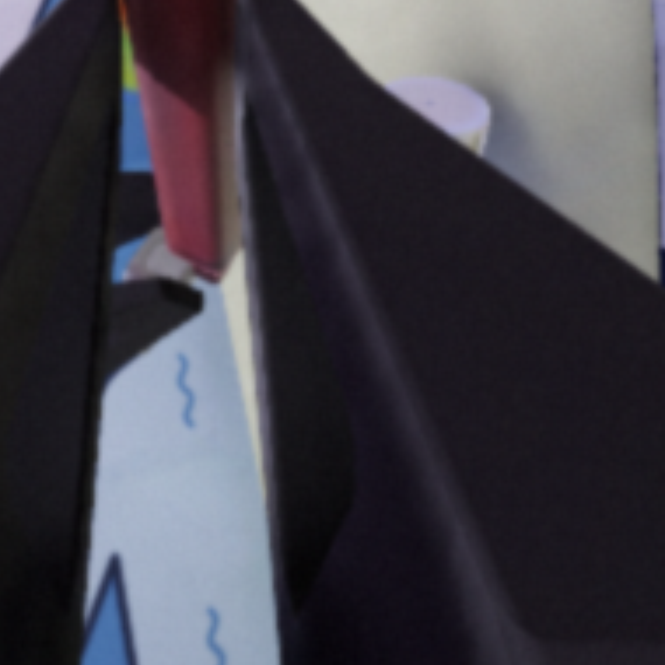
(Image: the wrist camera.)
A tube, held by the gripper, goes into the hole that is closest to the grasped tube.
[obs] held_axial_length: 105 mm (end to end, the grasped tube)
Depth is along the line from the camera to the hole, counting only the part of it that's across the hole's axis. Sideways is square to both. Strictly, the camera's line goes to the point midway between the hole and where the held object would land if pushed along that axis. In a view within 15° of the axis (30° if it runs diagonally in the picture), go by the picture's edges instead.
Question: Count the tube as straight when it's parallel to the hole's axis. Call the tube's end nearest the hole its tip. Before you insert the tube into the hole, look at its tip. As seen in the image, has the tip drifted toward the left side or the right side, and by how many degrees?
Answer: The right side, 16 degrees
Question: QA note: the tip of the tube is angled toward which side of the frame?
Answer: Right
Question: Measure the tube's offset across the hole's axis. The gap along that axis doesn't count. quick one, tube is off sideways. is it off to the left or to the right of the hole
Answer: to the right
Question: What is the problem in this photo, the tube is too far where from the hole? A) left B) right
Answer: B
